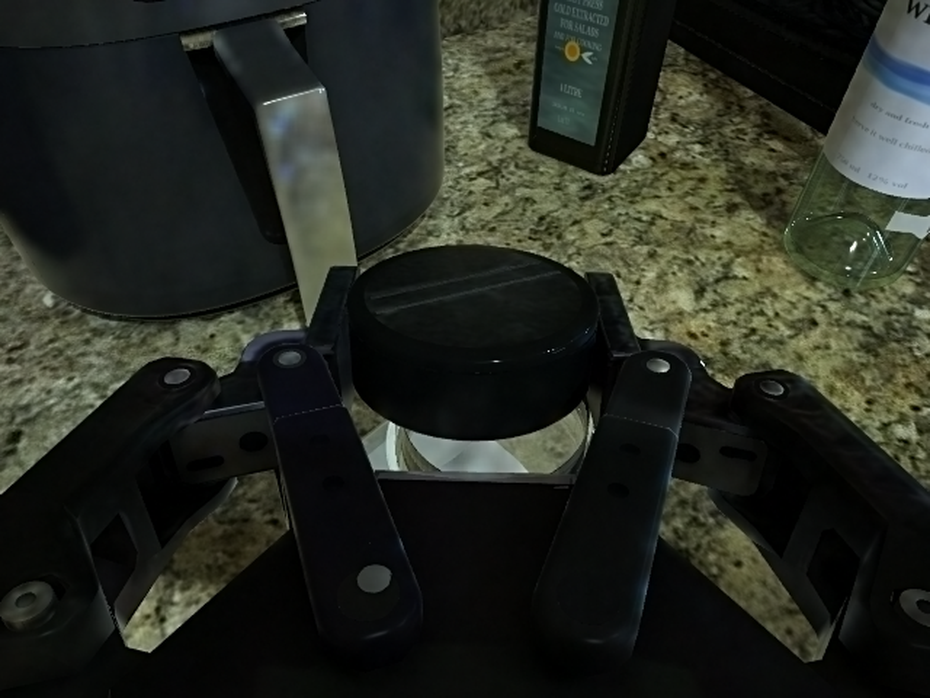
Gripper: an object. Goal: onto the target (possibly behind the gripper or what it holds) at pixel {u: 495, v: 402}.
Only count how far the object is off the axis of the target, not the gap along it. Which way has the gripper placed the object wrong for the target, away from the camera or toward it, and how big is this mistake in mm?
Away from the camera, 0.7 mm.

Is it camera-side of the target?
No.

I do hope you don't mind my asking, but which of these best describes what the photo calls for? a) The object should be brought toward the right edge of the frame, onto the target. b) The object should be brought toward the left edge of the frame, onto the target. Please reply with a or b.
a

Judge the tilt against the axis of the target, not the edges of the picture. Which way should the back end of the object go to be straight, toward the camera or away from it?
Toward the camera, by 17°.

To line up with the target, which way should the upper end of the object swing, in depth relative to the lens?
Toward the lens

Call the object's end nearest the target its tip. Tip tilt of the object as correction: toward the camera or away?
As correction, the tip should be tilted 17° away from the camera.
